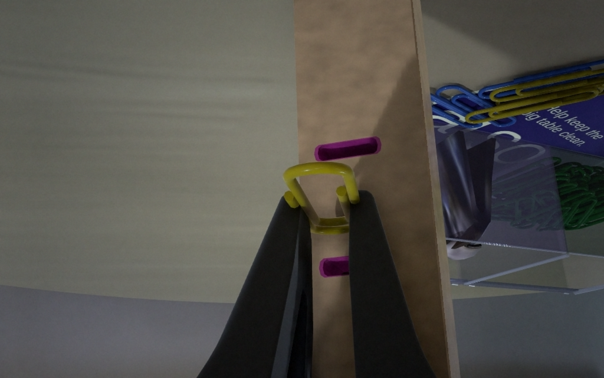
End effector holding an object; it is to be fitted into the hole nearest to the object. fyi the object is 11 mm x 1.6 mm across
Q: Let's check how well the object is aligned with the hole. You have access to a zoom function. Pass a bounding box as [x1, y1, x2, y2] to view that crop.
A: [220, 110, 410, 300]
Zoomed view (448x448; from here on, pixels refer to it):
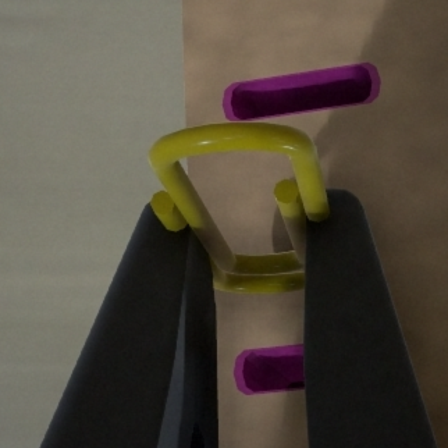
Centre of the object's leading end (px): (278, 284)
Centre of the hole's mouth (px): (316, 365)
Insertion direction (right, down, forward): [0.30, 0.30, 0.90]
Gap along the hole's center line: 1.9 mm
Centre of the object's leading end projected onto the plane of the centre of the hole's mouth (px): (284, 290)
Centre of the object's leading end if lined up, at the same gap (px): (311, 360)
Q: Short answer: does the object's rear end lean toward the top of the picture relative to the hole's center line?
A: No
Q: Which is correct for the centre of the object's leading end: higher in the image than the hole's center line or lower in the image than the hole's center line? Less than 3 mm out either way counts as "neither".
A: Higher
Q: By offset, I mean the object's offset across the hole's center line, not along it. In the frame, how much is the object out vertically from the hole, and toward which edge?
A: 6.6 mm, toward the top edge
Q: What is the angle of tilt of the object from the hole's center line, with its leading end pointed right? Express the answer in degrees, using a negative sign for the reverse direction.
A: -10
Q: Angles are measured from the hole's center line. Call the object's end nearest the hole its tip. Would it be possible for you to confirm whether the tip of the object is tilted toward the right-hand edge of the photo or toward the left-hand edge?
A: It is tilted toward the left-hand edge.
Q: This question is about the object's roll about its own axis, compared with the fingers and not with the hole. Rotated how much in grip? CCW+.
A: +2°
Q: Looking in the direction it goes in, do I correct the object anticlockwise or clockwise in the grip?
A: clockwise
